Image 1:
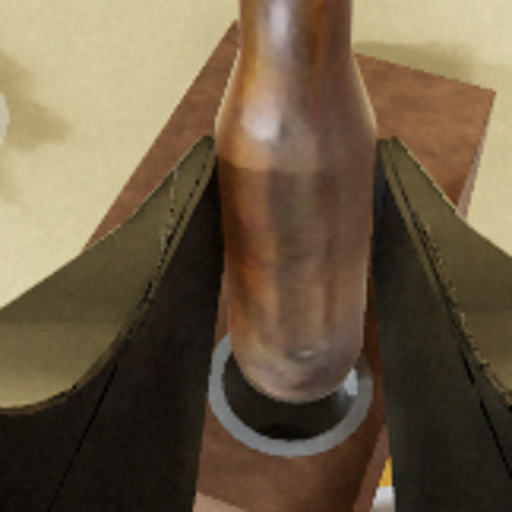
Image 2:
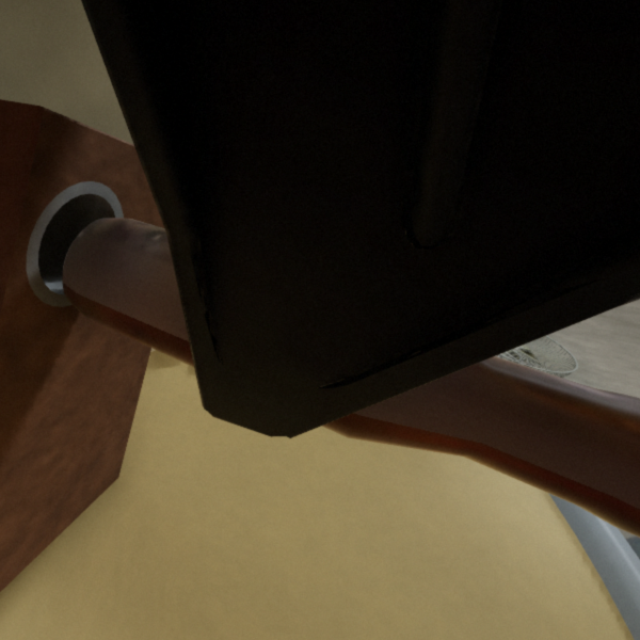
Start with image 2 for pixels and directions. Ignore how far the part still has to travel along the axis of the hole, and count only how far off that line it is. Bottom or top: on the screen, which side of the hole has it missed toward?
bottom
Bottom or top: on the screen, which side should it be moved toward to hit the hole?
top
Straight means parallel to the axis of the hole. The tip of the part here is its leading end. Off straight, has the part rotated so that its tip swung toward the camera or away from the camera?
Toward the camera
